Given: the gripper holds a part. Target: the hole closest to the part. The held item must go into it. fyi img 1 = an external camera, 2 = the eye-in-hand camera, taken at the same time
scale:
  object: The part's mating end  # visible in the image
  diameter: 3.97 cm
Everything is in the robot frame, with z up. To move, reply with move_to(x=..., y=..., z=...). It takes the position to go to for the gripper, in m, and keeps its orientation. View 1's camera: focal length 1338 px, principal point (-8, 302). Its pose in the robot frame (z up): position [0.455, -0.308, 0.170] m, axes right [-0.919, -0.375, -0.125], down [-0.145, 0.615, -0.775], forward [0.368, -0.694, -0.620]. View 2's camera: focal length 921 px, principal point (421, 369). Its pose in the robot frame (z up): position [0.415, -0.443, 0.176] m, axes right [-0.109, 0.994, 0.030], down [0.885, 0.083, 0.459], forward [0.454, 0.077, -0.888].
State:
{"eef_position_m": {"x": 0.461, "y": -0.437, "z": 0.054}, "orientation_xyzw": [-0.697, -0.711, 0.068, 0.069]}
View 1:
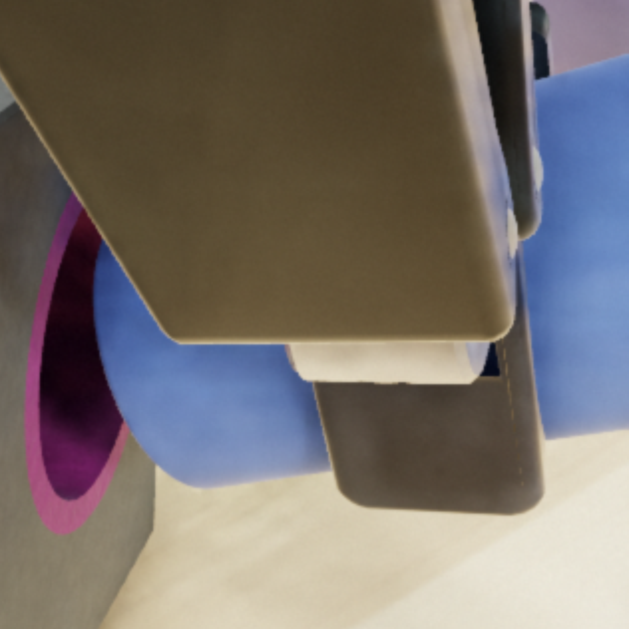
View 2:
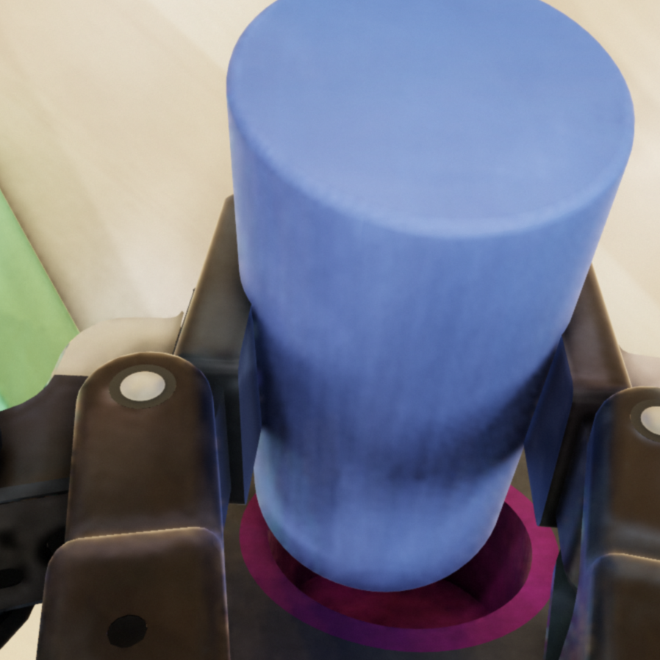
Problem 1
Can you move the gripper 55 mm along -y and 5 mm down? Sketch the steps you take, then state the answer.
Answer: Now at {"x": 0.461, "y": -0.437, "z": 0.054}
Move by {"x": 0.000, "y": -0.055, "z": -0.005}
x: 0.461 + 0.000 = 0.461
y: -0.437 - 0.055 = -0.492
z: 0.054 - 0.005 = 0.049
Answer: move_to(x=0.461, y=-0.492, z=0.049)
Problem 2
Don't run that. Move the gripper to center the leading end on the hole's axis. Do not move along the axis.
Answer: move_to(x=0.461, y=-0.433, z=0.056)
